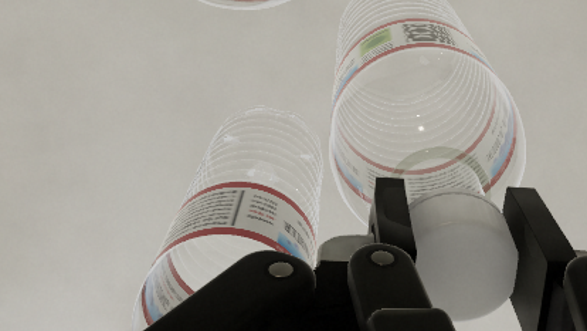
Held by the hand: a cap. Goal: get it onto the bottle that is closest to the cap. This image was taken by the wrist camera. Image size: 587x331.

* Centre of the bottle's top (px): [438, 197]
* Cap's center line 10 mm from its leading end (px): [456, 262]
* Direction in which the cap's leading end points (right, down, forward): [-0.01, -0.34, 0.94]
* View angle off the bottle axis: 29.0 degrees
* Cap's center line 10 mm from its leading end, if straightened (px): [456, 263]
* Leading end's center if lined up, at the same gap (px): [451, 246]
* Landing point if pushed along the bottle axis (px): [437, 191]

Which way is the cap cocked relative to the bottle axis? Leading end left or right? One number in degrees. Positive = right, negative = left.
-0.4

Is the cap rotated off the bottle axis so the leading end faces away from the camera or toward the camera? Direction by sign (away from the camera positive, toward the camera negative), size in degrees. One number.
0.8

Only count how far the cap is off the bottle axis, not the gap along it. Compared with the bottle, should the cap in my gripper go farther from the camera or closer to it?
It should go farther from the camera.

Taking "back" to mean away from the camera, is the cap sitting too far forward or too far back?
too far forward
